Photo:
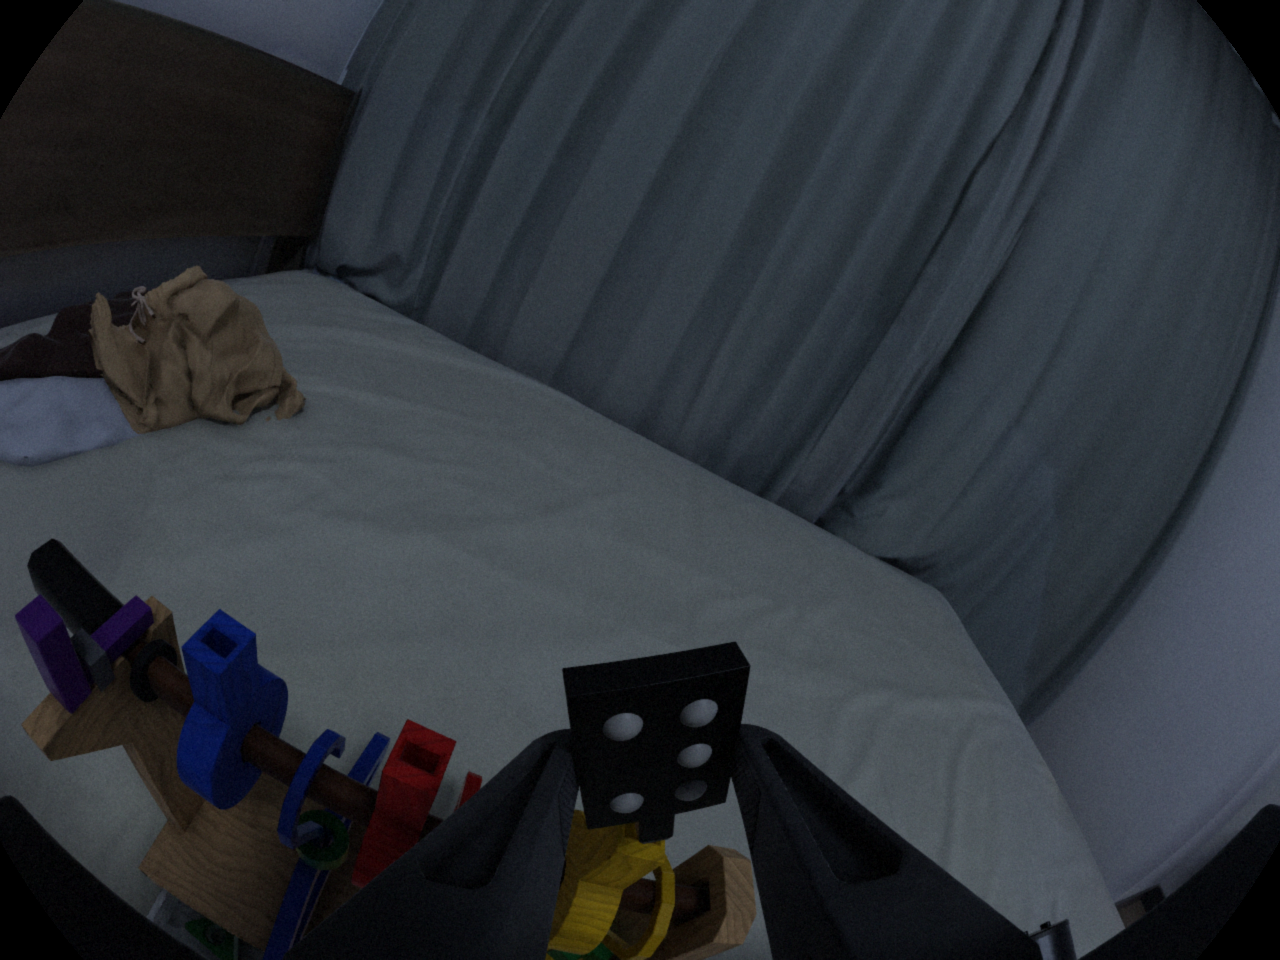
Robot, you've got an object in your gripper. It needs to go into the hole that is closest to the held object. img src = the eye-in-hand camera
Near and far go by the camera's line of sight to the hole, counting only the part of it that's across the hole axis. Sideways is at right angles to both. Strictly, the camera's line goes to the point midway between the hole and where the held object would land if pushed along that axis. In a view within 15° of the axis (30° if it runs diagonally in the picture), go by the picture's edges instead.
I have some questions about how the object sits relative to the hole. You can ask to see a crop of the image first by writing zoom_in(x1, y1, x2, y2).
zoom_in(570, 710, 790, 930)
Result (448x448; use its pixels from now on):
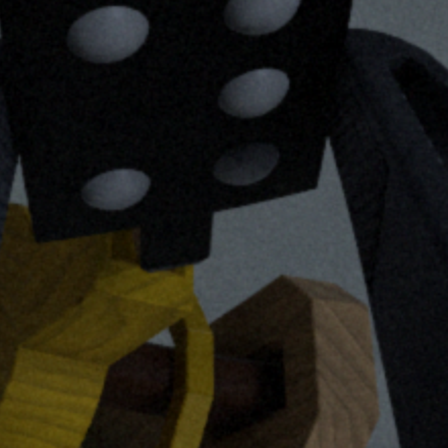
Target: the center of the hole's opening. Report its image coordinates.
(147, 243)
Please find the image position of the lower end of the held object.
(170, 258)
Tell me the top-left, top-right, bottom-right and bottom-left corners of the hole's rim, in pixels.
(113, 212), (181, 229), (181, 273), (111, 257)
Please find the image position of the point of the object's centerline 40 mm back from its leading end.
(175, 51)
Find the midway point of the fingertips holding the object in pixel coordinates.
(174, 88)
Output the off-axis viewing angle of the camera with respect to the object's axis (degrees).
28 degrees
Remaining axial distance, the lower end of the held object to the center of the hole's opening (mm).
14 mm
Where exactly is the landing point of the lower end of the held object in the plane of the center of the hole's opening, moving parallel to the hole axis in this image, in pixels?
(118, 298)
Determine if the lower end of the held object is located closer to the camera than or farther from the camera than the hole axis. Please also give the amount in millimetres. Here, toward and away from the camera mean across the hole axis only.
Closer, 10 mm
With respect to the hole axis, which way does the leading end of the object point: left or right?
Right
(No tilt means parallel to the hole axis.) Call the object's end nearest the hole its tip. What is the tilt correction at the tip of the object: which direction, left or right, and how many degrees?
Left, 21°
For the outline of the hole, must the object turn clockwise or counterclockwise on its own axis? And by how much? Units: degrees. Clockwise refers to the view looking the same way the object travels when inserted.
Clockwise, 14 degrees
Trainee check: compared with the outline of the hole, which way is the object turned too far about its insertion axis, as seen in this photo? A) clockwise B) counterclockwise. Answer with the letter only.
B
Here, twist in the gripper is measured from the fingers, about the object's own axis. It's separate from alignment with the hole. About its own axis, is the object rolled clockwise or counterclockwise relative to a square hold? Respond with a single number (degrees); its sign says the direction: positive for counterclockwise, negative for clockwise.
13
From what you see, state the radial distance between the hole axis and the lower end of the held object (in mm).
10 mm
